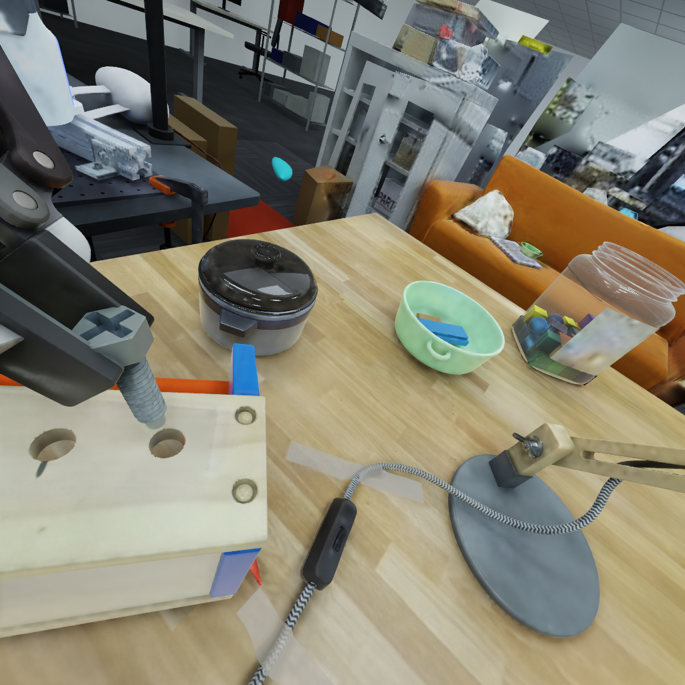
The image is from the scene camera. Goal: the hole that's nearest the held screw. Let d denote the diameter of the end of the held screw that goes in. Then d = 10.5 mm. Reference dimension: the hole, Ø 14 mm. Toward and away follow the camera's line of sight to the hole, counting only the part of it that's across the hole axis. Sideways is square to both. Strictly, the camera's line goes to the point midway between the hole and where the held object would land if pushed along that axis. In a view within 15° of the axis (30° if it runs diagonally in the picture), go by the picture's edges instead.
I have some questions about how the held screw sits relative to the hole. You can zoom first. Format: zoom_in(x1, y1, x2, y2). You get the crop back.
zoom_in(100, 350, 250, 500)
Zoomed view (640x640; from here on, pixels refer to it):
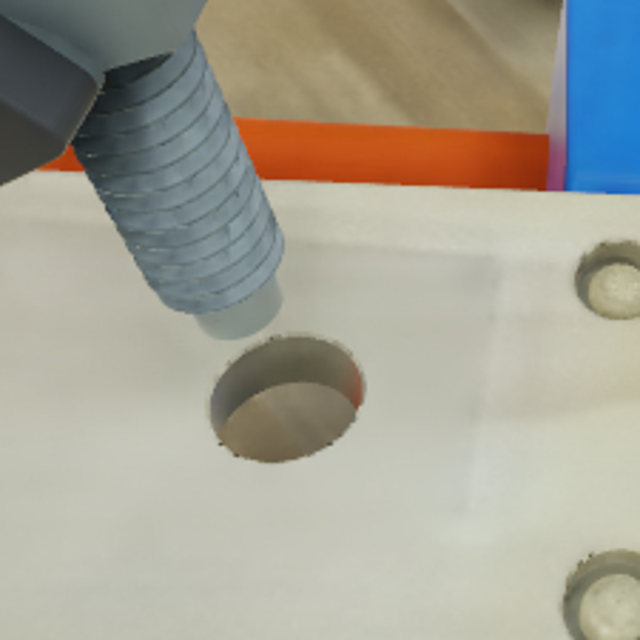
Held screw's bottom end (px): (241, 309)
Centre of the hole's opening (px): (287, 396)
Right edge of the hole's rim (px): (362, 381)
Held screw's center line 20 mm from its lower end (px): (176, 176)
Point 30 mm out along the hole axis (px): (278, 231)
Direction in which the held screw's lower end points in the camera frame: [-0.11, 0.73, 0.68]
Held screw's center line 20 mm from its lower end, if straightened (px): (230, 184)
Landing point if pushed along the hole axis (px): (249, 396)
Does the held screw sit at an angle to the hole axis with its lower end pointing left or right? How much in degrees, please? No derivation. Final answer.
11° right
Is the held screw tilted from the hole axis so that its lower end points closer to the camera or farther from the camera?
Closer
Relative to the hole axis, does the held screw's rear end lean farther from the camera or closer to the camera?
Farther
